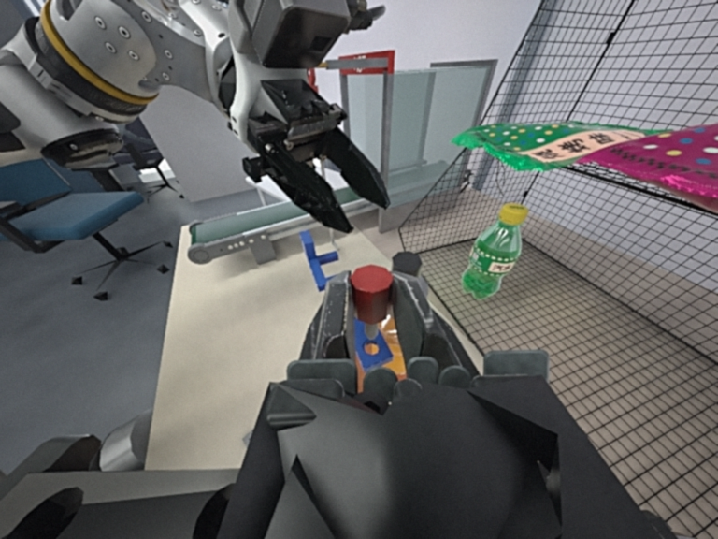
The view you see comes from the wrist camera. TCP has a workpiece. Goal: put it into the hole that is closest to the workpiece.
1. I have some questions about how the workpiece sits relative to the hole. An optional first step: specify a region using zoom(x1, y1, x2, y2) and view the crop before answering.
zoom(330, 280, 430, 380)
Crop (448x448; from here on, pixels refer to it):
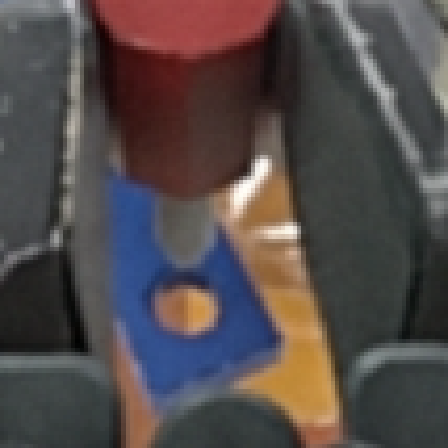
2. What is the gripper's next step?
Tilt the workpiece's tail end 5 degrees towards the camera, pivoting on its bottom. Then guide it straight in.
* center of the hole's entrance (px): x=186, y=297
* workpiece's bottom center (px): x=185, y=253
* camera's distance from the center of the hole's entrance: 13.2 cm
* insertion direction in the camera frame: [0.03, 0.73, 0.68]
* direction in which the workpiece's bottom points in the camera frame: [0.03, 0.78, 0.62]
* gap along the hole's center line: 11 mm
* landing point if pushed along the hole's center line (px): x=184, y=298
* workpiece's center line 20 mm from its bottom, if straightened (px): x=185, y=155
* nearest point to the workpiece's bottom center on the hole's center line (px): x=186, y=252
